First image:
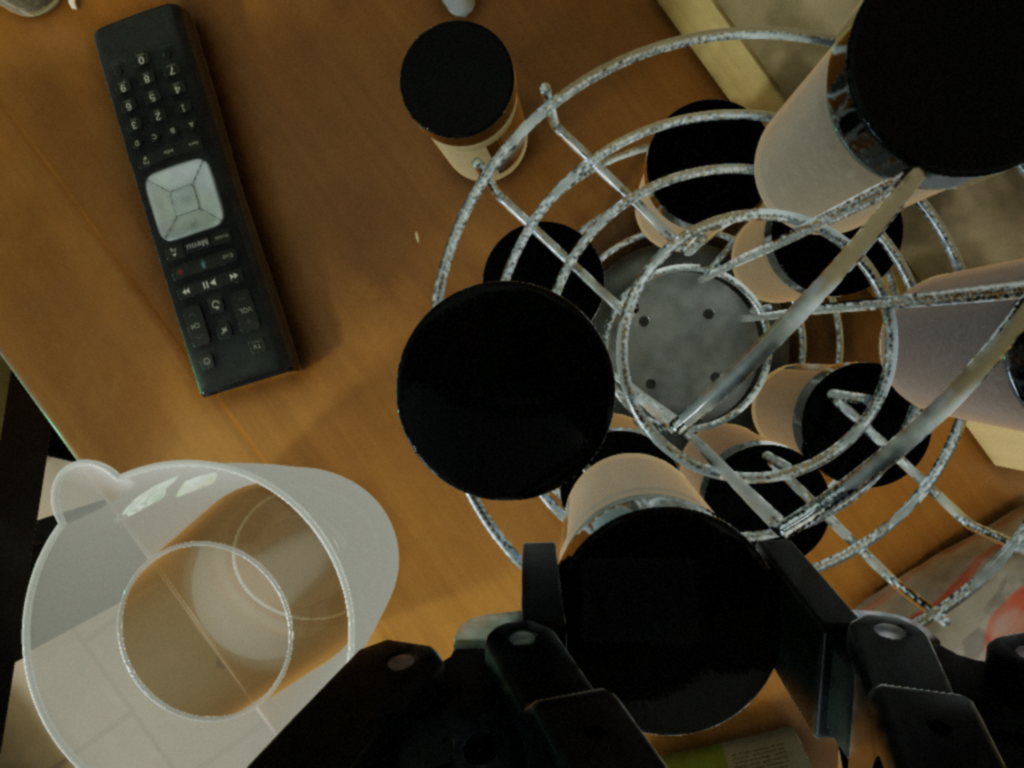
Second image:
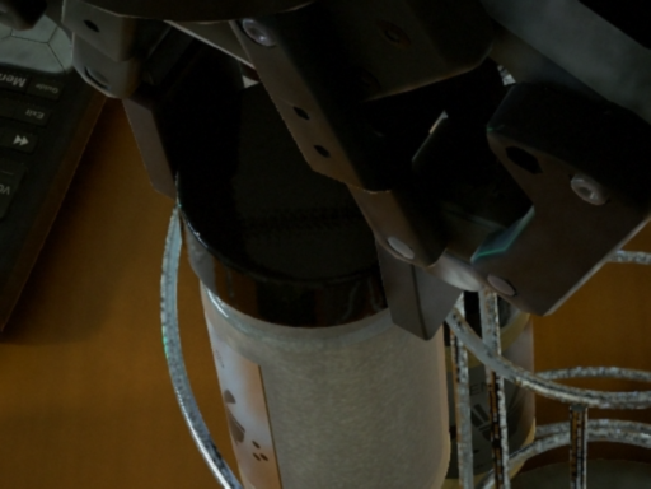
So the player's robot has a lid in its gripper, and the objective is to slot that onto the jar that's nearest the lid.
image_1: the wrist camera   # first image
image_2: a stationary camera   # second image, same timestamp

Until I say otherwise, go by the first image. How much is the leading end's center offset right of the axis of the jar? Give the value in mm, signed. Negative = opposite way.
+0.2
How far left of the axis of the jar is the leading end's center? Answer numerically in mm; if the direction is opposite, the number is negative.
-0.2
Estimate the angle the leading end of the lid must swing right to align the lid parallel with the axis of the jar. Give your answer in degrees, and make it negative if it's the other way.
+4
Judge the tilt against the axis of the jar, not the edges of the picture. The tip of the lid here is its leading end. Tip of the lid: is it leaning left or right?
Left.
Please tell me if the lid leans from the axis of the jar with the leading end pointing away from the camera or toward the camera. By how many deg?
2° away
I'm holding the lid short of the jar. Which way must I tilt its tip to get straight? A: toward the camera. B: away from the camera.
A
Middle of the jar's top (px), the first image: (652, 589)
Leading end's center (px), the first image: (657, 603)
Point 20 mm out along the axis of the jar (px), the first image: (662, 621)
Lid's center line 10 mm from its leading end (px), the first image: (665, 618)
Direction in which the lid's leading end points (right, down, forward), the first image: [0.04, 0.00, 1.00]
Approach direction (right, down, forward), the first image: [0.09, -0.05, 0.99]
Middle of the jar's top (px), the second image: (315, 245)
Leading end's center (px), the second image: (311, 219)
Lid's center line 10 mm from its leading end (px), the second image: (310, 184)
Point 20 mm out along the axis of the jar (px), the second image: (304, 176)
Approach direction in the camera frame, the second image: [0.08, 0.58, 0.81]
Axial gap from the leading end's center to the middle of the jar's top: 8.3 mm
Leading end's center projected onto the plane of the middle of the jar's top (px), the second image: (315, 247)
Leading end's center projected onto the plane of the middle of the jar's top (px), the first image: (654, 591)
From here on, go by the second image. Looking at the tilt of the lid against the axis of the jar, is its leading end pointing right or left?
Left
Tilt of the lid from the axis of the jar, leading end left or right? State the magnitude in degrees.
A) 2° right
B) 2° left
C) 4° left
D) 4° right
C
